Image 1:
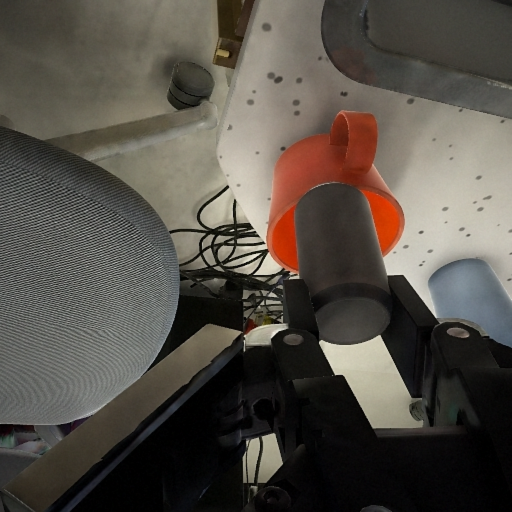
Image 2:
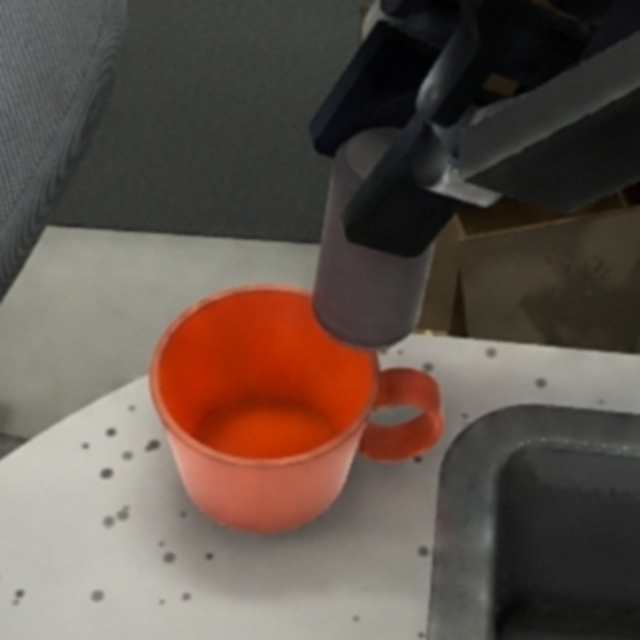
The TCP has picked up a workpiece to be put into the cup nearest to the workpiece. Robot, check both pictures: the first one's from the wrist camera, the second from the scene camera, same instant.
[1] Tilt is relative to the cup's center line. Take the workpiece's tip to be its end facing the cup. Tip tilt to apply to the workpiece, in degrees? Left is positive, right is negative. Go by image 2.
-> -5°
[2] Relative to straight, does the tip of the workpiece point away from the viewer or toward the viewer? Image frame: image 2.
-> toward
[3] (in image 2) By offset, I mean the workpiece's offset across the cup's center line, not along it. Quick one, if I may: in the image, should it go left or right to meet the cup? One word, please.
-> left
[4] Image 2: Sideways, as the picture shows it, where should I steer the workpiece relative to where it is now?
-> Further left
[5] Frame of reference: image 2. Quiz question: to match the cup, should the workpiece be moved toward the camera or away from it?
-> Toward it
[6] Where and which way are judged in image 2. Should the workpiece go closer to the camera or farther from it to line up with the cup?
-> Closer
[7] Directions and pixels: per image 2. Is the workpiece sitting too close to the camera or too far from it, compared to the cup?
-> Too far
